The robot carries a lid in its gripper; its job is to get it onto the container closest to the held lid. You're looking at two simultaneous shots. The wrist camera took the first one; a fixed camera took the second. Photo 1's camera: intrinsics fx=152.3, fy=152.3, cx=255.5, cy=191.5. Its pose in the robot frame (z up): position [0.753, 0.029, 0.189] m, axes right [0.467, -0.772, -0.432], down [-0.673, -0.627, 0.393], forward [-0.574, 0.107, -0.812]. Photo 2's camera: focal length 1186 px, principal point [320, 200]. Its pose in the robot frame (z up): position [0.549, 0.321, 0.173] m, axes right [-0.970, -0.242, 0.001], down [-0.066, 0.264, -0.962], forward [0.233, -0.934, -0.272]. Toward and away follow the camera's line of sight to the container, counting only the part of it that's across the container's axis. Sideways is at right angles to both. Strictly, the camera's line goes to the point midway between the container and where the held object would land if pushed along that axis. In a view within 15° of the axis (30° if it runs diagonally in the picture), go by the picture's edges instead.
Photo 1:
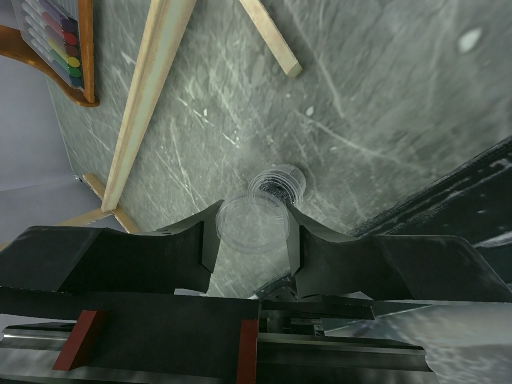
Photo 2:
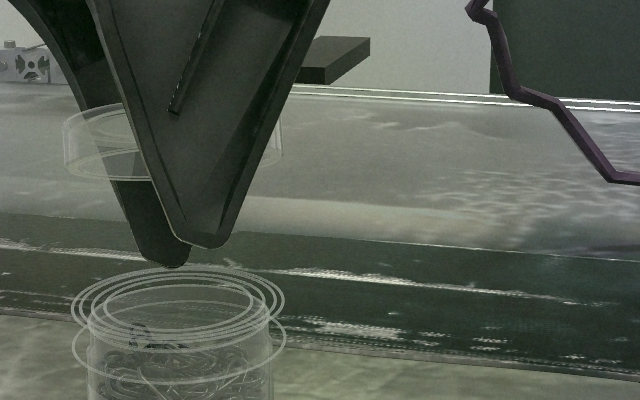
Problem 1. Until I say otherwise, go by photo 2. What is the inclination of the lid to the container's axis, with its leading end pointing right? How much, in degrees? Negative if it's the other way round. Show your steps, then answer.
Leading end at [175, 164]
10 mm back along its center line: [173, 127]
If it were straight, that would be at [174, 127]
The difference has a component of 1.1 px left
At about 3.75 px/mm, that's 1.1 / 3.75 = 0.3 mm
Its tail end leans asin(0.3 / 10) = 2° that way, so its leading end points right
=> 2
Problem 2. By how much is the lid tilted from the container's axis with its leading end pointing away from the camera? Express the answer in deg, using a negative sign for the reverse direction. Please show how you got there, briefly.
If it were straight, the lid would be seen about 76° from end-on
It's seen about 99° from end-on
Its tail end leans 99 - 76 = 23° away from the camera, so its leading end points towards the camera
=> -23
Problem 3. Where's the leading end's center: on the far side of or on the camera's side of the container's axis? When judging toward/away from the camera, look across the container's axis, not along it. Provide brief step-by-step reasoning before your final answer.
Photo 2: leading end at [175, 164], container at [178, 300]
Photo 1: leading end at [253, 220], container at [271, 200]
Let g be the gap along the axis, d the offset away from photo 2's camera, and s the offset to the right in photo 2
s ≈ 0.3 mm
In photo 2 it looks 36.4 mm out along the axis: 0.94 g + 0.35 d = 36.4
In photo 1 it looks -1.8 mm across the axis (right is positive): 0.94 d + 0.35 s = -1.8
Solving: g = 39.5 mm, d = -2.0 mm
=> camera's side
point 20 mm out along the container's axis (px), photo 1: [264, 209]
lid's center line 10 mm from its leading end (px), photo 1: [252, 228]
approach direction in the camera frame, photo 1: [0.43, -0.39, 0.81]
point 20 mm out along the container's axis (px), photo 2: [176, 231]
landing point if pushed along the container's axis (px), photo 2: [180, 302]
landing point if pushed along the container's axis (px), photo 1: [269, 199]
